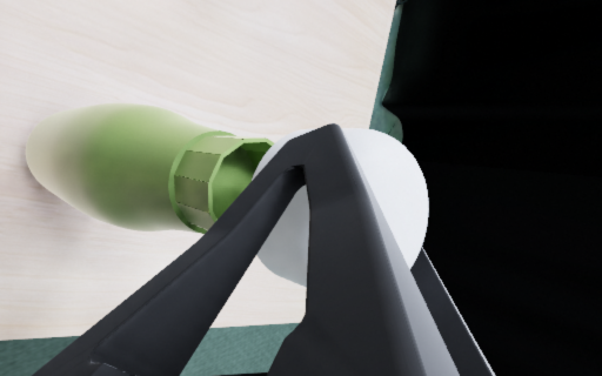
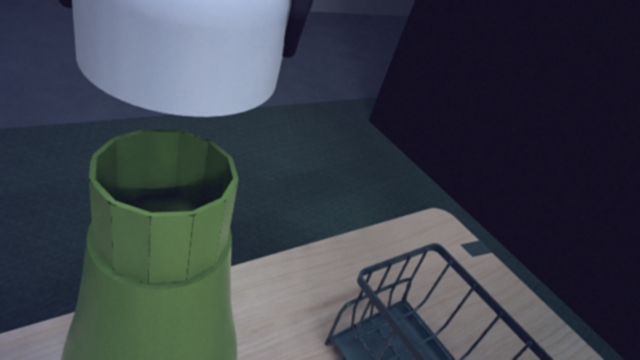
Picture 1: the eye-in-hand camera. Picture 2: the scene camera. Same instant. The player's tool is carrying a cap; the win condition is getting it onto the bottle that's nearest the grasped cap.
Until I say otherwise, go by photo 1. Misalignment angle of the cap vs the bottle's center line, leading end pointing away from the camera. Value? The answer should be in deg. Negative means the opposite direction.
-0.5
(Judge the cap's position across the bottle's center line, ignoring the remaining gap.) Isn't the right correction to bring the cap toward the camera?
No
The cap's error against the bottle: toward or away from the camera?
Toward
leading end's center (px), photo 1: (308, 205)
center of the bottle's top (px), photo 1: (255, 191)
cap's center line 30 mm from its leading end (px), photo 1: (396, 222)
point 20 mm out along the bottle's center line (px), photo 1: (293, 200)
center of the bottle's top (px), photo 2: (167, 168)
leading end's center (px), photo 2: (183, 64)
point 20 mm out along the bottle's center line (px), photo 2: (170, 102)
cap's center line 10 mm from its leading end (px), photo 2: (186, 22)
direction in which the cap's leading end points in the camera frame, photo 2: [-0.25, 0.76, 0.61]
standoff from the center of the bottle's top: 29.6 mm
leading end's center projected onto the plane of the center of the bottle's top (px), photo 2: (176, 165)
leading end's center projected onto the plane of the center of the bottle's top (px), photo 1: (249, 191)
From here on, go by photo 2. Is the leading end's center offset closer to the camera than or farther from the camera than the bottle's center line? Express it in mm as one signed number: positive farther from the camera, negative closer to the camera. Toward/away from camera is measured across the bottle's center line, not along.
1.3
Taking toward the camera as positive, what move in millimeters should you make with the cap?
1.3 mm
